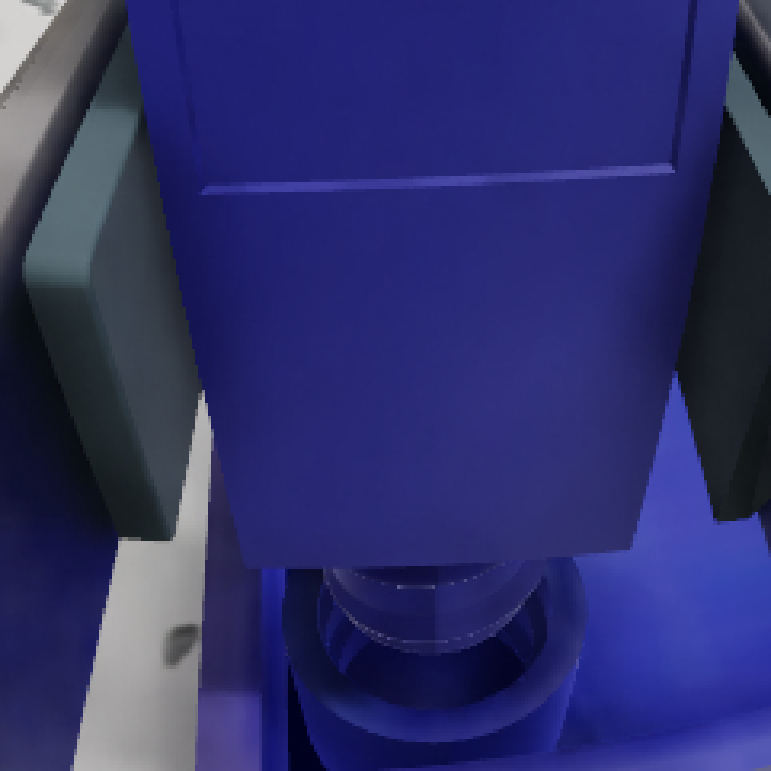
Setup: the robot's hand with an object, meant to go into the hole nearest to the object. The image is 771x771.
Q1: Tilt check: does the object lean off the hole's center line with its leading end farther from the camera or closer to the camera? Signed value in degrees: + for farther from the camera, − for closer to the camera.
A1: 0

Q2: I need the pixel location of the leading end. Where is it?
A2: (430, 572)

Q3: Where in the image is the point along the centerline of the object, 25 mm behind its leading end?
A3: (430, 425)

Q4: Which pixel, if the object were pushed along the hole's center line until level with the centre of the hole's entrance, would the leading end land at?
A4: (430, 593)

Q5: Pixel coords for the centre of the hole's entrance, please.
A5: (434, 607)

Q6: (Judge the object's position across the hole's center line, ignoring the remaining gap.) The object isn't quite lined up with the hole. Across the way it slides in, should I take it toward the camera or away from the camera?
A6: toward
